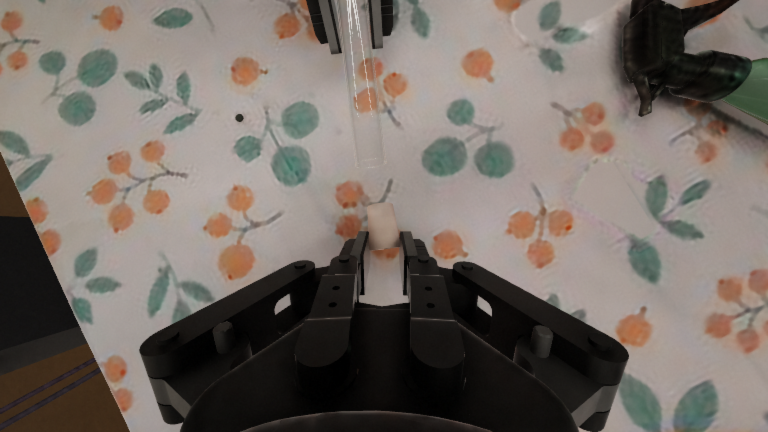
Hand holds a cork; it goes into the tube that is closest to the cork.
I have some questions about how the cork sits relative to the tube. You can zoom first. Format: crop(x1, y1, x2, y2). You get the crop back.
crop(310, 130, 460, 280)
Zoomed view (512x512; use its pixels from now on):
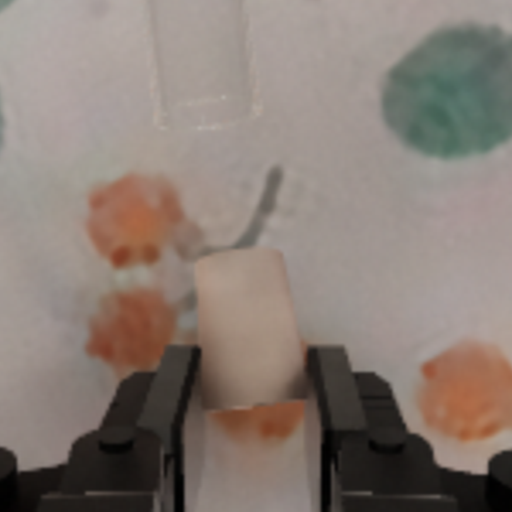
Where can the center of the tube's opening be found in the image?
(208, 117)
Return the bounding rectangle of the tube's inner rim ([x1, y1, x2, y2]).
[161, 103, 254, 130]
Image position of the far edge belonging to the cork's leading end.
(239, 264)
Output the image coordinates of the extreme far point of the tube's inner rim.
(210, 129)
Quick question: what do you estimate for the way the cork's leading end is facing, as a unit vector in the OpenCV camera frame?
[-0.12, -0.98, 0.14]
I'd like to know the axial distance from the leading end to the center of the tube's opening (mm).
25.8 mm
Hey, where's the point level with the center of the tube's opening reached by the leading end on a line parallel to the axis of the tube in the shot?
(222, 116)
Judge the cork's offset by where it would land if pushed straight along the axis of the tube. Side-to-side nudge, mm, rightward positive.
-2.5 mm
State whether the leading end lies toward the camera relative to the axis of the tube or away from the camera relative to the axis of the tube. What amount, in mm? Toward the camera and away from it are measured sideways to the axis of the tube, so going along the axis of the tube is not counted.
Unclear from this view: probably between 1.0 mm toward and 9.0 mm away. A closer look or another angle would help.
